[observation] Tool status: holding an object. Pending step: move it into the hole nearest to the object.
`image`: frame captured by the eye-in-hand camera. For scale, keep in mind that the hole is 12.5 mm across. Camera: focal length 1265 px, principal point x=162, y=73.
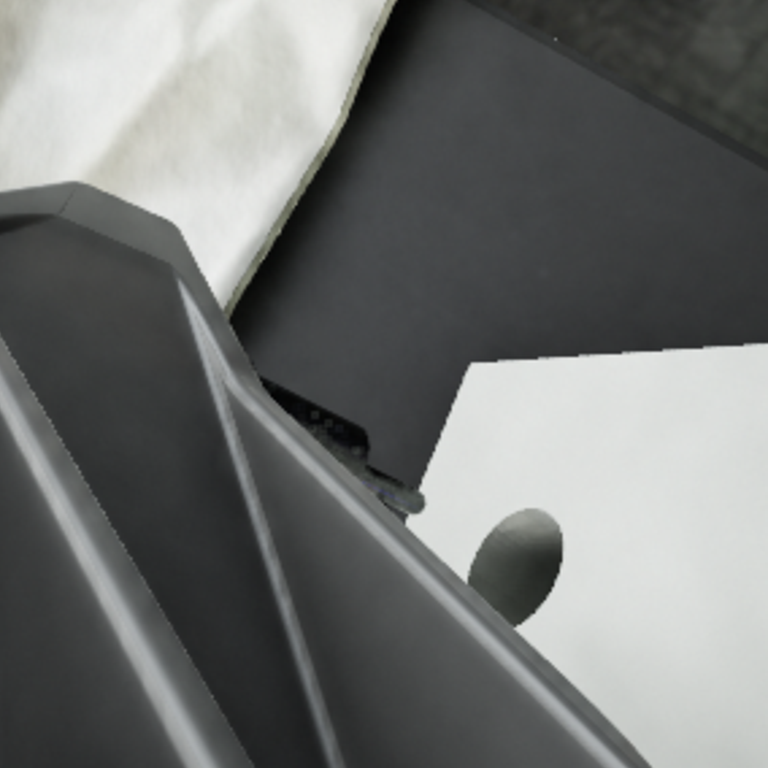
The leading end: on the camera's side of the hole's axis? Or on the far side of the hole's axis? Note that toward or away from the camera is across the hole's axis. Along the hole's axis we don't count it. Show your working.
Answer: Leading end at x=423, y=507, hole at x=513, y=568
Gap along the axis ≈ 12.6 mm
Pushed straight in, it lands at x=521, y=575
Its miss has a component of 10.9 px towards the camera
Scale that way ≈ 6.9 px/mm
Offset = 10.9 / 6.9 = 1.6 mm
=> Camera's side
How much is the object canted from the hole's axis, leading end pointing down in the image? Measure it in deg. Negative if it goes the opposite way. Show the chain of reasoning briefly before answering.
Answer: Leading end at x=423, y=507
10 mm back along its center line: x=335, y=463
If it were straight, that would be at x=342, y=450
The difference has a component of 14.6 px down in the image
At about 11.19 px/mm, that's 14.6 / 11.19 = 1.3 mm
Its tail end leans asin(1.3 / 10) = 7° that way, so its leading end points up in the image
=> -7
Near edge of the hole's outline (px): x=550, y=593
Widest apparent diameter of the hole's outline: 132 px
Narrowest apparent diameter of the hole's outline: 84 px
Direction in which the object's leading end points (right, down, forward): [0.85, 0.48, 0.24]
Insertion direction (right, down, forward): [0.78, 0.59, 0.21]
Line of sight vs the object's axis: 58°
